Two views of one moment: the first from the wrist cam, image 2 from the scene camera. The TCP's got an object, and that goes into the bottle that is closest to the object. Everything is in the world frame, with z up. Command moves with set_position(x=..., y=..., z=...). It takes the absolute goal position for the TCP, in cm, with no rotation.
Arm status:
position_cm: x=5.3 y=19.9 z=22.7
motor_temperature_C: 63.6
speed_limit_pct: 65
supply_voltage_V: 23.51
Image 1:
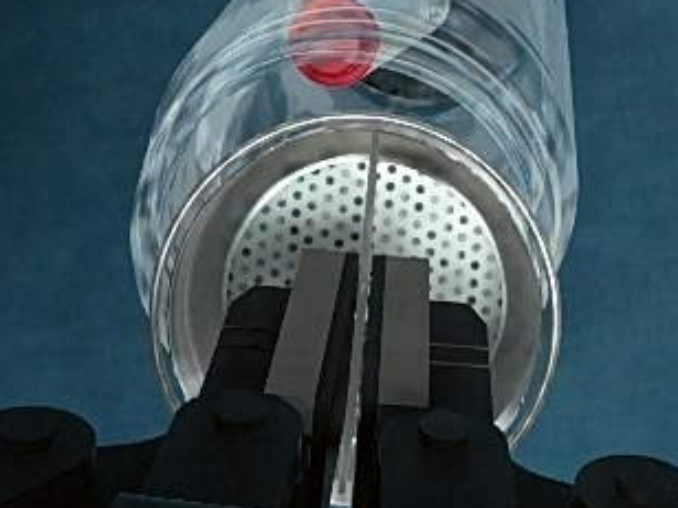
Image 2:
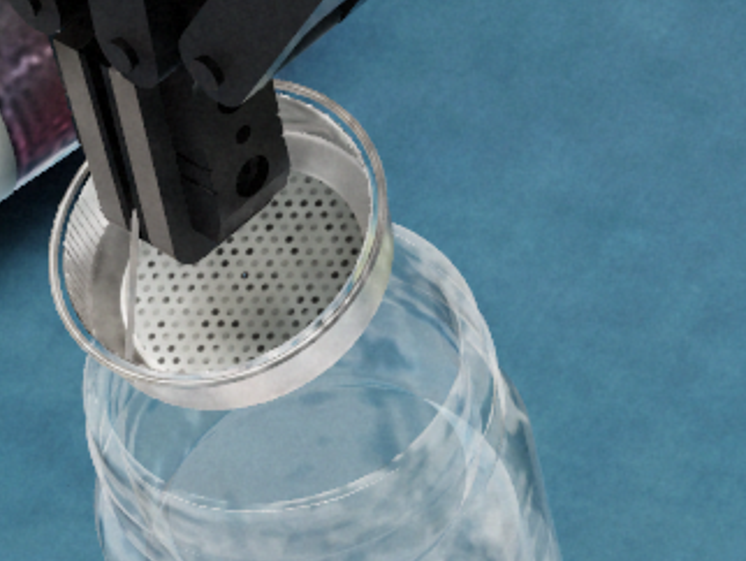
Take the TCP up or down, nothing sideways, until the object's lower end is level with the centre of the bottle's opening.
set_position(x=5.3, y=19.9, z=21.3)

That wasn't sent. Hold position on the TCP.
set_position(x=5.3, y=19.9, z=22.7)
